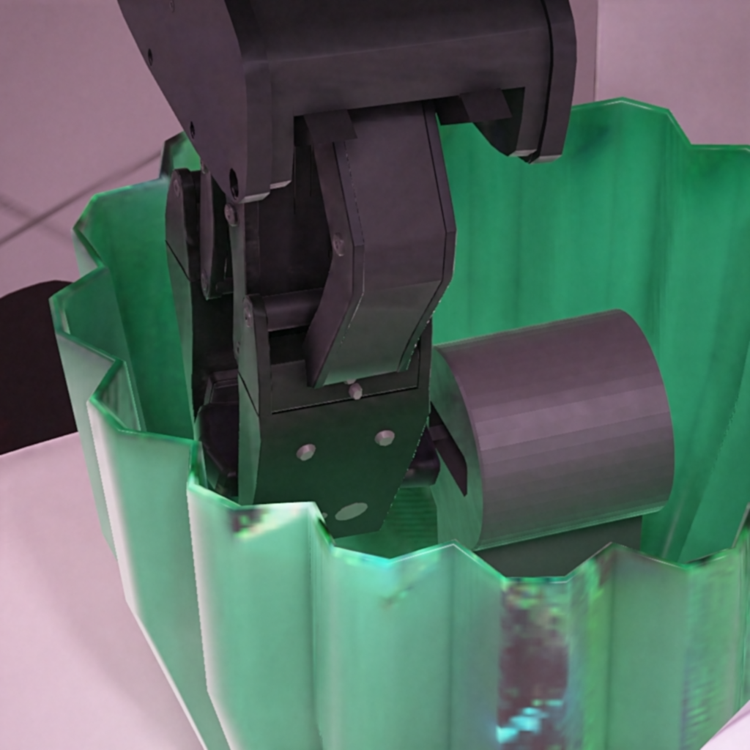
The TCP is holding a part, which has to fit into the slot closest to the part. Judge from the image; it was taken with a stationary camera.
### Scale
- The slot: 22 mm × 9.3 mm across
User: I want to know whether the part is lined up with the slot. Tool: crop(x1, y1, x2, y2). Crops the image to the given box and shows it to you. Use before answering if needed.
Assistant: crop(240, 250, 610, 620)
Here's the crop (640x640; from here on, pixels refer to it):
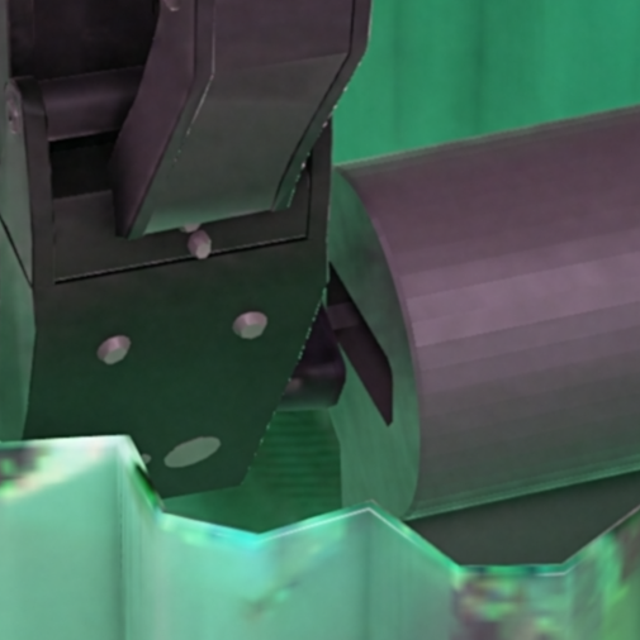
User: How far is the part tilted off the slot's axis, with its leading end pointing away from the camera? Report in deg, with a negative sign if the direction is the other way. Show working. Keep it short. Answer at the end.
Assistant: Leading end at (323, 328)
10 mm back along its center line: (237, 332)
If it were straight, that would be at (236, 346)
The difference has a component of 2.8 px nearer to the camera
At about 2.27 px/mm, that's 2.8 / 2.27 = 1.2 mm
Its back end leans asin(1.2 / 10) = 7° that way, so its leading end points further from the camera
Answer: 7
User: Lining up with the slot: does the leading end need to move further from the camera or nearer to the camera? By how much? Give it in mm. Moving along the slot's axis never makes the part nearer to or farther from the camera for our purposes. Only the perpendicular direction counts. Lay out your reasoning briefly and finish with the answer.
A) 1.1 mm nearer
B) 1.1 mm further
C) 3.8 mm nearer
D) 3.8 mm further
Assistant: Leading end at (323, 328), slot at (359, 343)
Gap along the axis ≈ 2.5 mm
Pushed straight in, it lands at (345, 323)
Its miss has a component of 9.3 px further from the camera
Scale that way ≈ 2.45 px/mm
Offset = 9.3 / 2.45 = 3.8 mm
Answer: C
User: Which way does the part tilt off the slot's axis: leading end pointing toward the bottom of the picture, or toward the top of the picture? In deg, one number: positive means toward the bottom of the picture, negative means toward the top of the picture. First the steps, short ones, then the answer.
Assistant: Leading end at (323, 328)
10 mm back along its center line: (237, 332)
If it were straight, that would be at (236, 346)
The difference has a component of 13.2 px toward the top of the picture
At about 9.23 px/mm, that's 13.2 / 9.23 = 1.4 mm
Its back end leans asin(1.4 / 10) = 8° that way, so its leading end points toward the bottom of the picture
Answer: 8
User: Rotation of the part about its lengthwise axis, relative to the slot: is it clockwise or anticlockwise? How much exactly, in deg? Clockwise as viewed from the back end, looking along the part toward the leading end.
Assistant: clockwise, 13°
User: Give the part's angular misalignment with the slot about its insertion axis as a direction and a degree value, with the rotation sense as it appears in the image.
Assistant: clockwise 13 deg
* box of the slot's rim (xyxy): [325, 261, 393, 427]
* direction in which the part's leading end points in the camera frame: [0.93, -0.04, 0.36]
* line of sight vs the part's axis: 68°
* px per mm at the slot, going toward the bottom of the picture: 9.2
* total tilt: 11°
